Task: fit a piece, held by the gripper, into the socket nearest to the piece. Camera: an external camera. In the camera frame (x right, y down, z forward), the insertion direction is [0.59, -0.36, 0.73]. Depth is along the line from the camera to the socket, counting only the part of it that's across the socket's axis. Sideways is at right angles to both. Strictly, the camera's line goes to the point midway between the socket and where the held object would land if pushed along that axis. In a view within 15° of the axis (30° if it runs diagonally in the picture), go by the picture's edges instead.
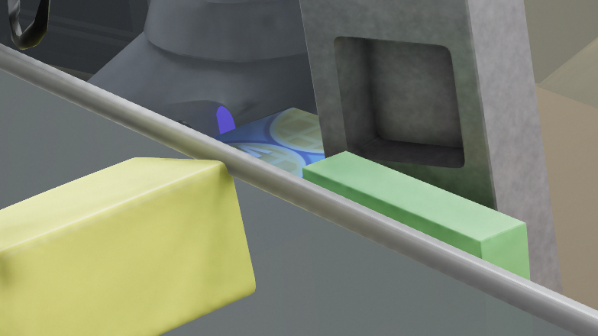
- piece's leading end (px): (196, 223)
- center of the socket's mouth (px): (398, 102)
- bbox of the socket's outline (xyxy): [329, 34, 467, 170]
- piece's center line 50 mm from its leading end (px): (70, 275)
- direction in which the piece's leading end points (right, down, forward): [0.72, -0.30, 0.62]
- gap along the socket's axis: 116.5 mm
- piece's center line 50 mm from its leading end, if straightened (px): (90, 285)
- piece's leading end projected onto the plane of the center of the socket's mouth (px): (413, 95)

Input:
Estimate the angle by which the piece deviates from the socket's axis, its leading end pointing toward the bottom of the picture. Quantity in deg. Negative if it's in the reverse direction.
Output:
6

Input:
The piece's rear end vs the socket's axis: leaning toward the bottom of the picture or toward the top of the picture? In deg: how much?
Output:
up, 6°

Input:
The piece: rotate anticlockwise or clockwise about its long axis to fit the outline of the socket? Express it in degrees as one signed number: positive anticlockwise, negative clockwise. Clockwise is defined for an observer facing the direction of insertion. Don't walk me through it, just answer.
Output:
-7

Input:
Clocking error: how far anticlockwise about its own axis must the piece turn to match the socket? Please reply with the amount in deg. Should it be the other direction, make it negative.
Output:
-7

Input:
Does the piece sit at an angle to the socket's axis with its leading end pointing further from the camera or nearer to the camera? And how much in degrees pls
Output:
nearer, 8°

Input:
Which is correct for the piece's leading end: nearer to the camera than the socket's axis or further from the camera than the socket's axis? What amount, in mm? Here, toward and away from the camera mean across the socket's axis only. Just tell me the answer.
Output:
nearer, 7.9 mm

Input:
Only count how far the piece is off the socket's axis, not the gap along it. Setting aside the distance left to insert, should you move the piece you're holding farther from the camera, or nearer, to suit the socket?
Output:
Farther
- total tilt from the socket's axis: 10°
